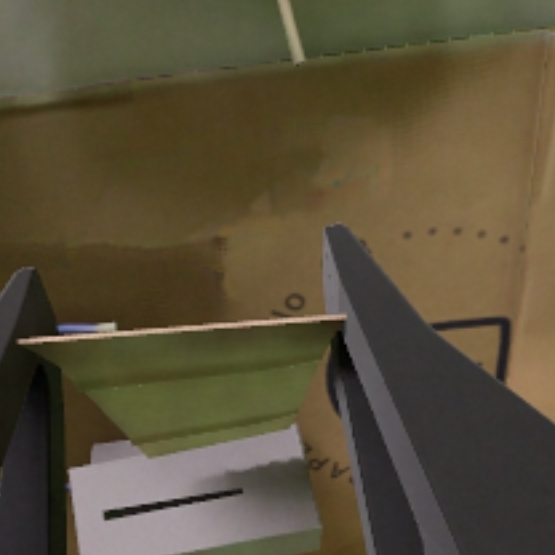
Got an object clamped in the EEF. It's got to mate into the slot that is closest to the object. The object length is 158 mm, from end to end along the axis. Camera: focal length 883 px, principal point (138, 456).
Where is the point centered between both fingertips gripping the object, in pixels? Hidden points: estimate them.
(182, 275)
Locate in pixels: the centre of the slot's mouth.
(172, 502)
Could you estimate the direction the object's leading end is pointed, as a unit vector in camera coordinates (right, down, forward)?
[0.12, 0.09, 0.99]
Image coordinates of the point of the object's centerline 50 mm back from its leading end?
(212, 422)
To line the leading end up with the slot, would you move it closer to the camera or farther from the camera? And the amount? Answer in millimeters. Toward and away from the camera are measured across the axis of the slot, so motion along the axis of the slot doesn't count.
closer, 6.7 mm
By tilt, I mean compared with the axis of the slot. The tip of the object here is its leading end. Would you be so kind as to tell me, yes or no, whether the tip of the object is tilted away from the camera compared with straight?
Yes
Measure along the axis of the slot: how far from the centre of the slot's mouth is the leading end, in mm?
Hard to tell at this size: about 17 to 48 mm. A closer look would settle it.
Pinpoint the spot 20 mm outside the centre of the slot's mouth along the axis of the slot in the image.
(164, 483)
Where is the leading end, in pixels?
(218, 442)
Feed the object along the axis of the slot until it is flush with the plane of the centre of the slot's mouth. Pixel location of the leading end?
(223, 467)
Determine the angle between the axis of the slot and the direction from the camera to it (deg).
19°
